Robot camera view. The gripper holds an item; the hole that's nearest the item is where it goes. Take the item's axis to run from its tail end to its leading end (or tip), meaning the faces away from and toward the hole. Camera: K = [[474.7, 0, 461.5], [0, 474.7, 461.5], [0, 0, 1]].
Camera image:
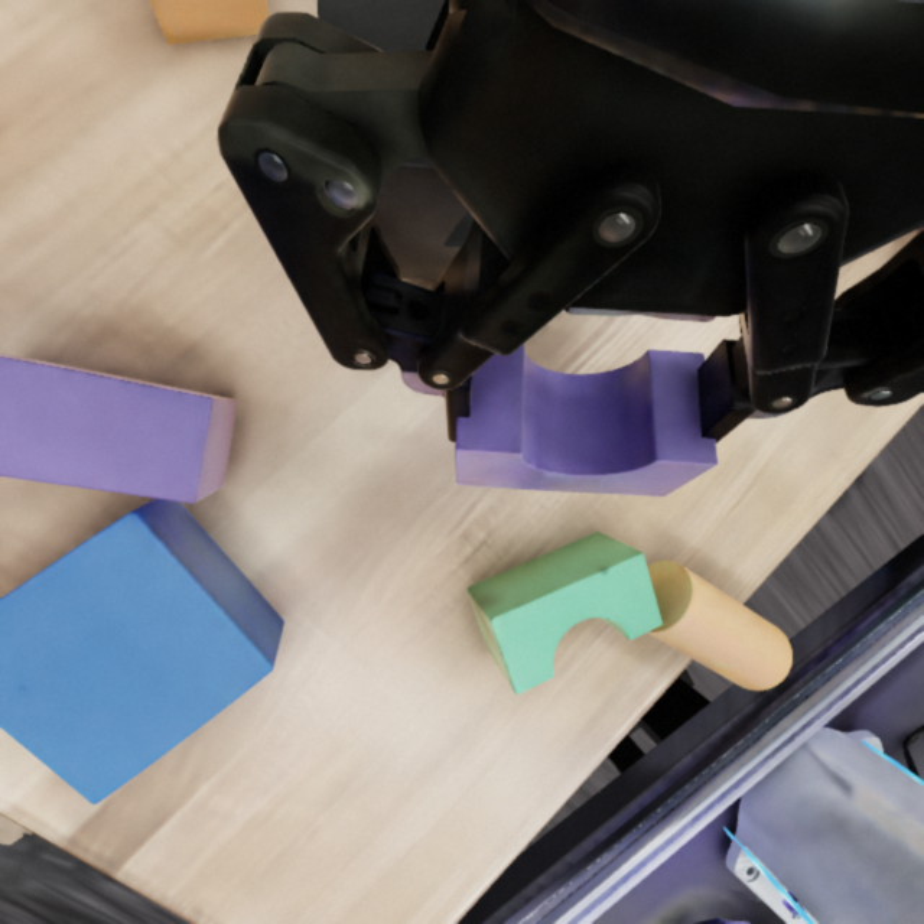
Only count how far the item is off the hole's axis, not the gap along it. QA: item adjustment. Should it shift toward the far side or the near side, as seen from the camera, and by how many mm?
Near side, 3.7 mm

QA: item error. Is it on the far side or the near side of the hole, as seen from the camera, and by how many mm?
Far side, 3.7 mm

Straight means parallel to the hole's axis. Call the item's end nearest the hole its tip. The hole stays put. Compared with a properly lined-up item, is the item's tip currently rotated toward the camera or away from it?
The tip is rotated 26° away from the camera.

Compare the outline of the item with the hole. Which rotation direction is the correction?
Clockwise

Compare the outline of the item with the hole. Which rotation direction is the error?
Counterclockwise

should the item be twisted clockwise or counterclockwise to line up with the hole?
clockwise
